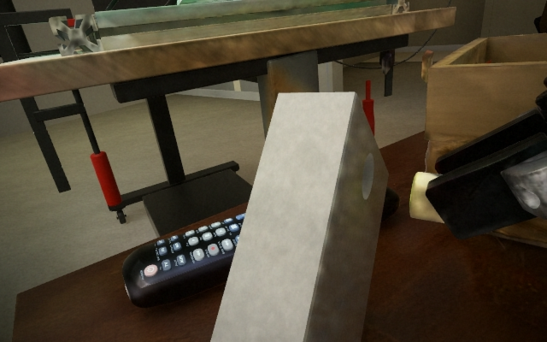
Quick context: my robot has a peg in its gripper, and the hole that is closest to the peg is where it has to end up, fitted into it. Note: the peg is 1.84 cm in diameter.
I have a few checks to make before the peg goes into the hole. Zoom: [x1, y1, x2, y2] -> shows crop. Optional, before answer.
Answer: [330, 110, 460, 240]
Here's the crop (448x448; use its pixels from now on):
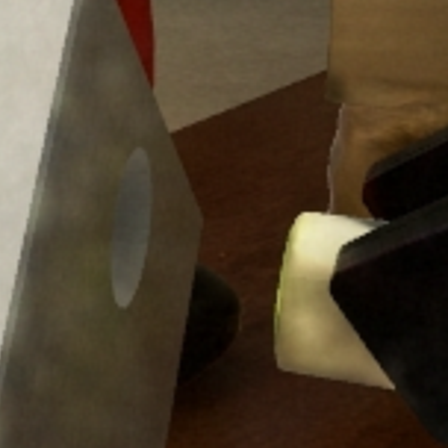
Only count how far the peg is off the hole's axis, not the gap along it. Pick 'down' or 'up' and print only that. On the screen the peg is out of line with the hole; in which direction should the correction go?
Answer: up
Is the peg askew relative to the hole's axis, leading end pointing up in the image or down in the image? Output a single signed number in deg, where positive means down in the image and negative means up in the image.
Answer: -1
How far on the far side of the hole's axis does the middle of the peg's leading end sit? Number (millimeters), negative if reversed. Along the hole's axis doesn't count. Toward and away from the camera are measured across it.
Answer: +4.2
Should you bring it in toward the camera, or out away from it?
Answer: In toward the camera
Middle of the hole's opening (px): [132, 227]
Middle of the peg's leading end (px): [284, 289]
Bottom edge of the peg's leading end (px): [274, 368]
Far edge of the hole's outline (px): [149, 231]
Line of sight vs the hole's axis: 77°
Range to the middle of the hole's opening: 14.3 cm
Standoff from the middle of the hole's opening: 17.2 mm
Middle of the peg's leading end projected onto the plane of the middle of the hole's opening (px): [135, 271]
